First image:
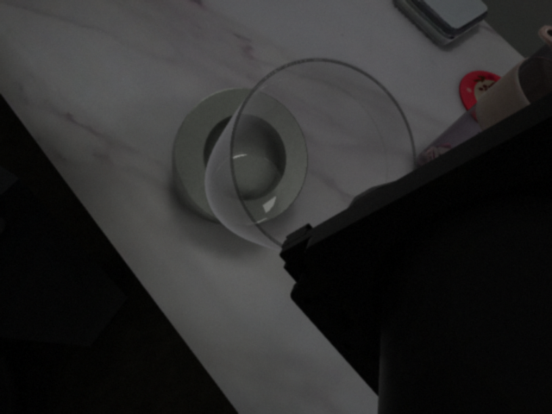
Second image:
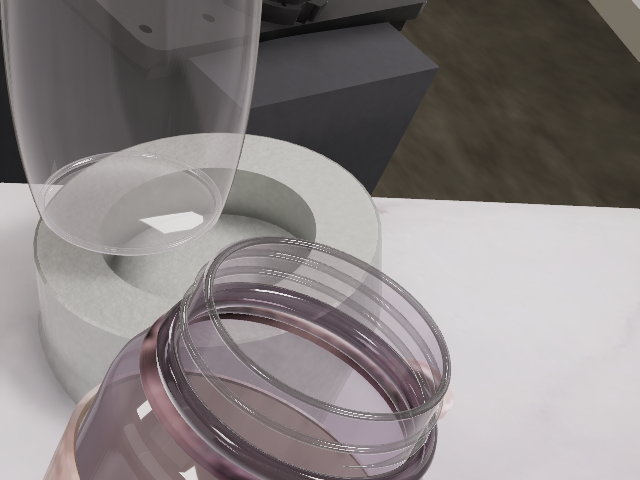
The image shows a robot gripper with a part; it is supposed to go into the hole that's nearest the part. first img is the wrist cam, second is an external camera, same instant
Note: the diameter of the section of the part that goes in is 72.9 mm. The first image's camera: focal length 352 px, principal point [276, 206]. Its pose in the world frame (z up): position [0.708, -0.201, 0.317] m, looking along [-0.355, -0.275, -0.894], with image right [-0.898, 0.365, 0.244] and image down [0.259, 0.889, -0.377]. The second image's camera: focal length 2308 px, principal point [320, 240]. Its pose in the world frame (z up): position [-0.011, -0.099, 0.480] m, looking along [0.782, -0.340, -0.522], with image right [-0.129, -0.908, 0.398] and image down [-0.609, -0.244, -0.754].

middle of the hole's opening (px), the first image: [246, 157]
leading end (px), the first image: [247, 188]
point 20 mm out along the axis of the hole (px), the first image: [254, 155]
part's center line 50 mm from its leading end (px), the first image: [263, 182]
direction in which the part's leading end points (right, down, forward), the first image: [-0.30, 0.03, 0.95]
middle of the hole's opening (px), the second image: [207, 232]
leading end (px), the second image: [130, 205]
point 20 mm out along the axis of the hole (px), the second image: [204, 185]
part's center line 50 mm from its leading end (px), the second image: [130, 78]
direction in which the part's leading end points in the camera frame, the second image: [-0.05, 0.83, 0.56]
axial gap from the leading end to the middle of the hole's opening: 8 mm
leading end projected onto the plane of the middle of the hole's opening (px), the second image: [131, 224]
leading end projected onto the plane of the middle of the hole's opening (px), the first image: [244, 188]
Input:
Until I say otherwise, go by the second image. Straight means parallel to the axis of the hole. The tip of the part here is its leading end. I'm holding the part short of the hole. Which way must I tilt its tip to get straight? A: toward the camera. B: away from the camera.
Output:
B
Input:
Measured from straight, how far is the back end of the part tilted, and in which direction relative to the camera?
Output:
3.7°, away from the camera
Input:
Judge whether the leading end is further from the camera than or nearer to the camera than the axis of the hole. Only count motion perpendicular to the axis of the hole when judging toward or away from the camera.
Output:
further
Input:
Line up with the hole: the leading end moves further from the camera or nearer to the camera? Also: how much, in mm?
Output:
nearer, 8 mm
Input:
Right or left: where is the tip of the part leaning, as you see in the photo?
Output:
left
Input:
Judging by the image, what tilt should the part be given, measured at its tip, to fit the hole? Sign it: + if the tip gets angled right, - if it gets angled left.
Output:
4.4°
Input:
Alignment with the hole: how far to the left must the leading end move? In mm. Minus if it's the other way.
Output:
-26
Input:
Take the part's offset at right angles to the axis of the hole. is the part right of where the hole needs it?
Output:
no
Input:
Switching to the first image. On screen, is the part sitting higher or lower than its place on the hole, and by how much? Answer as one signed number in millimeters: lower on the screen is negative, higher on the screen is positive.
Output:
-26 mm
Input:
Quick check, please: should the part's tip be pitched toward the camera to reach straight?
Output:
Yes
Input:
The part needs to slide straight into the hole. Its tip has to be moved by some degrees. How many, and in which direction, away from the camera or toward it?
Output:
3.7 degrees, toward the camera.
